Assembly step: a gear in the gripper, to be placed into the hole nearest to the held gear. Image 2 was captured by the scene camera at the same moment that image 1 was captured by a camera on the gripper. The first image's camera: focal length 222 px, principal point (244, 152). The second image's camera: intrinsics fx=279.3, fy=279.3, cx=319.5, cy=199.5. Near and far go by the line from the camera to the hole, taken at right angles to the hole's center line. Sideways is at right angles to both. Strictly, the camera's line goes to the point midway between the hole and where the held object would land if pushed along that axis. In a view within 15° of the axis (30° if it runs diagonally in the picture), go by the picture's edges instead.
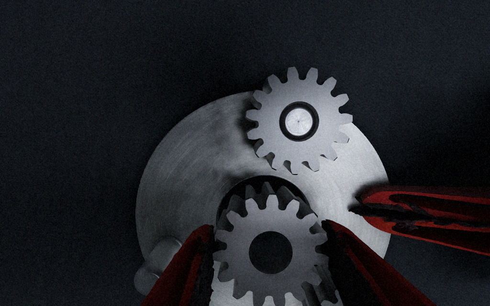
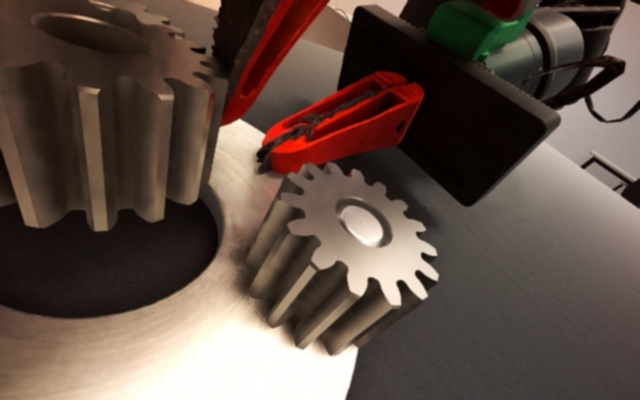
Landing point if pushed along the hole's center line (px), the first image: (262, 215)
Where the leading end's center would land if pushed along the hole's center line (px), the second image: (107, 201)
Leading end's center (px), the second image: (106, 160)
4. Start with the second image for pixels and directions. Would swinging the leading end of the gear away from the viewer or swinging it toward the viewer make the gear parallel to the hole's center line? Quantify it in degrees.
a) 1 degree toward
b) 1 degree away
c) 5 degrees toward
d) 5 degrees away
d
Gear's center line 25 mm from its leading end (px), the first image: (270, 251)
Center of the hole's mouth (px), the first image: (264, 222)
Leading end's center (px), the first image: (264, 226)
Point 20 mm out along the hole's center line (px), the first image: (268, 241)
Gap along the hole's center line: 13 mm
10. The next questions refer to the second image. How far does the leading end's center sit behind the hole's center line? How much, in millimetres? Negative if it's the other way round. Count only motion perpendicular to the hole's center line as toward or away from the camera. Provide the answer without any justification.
4
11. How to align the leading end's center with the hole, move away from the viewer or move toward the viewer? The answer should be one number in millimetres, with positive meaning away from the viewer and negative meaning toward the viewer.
-4
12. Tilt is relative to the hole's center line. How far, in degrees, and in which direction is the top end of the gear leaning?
2° to the left
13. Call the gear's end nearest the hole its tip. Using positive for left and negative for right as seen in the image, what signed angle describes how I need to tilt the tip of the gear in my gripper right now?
2°
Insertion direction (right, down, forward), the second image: [-0.43, 0.68, 0.59]
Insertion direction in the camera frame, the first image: [0.00, -0.12, 0.99]
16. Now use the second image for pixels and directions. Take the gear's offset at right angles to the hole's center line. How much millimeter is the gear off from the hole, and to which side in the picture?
2 mm to the left
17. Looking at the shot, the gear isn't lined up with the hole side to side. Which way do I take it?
Right
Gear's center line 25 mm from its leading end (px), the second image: (97, 37)
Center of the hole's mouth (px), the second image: (116, 213)
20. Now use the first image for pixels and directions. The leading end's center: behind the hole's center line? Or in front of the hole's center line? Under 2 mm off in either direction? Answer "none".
In front
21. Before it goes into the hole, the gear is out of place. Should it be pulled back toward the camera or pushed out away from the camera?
Pushed out
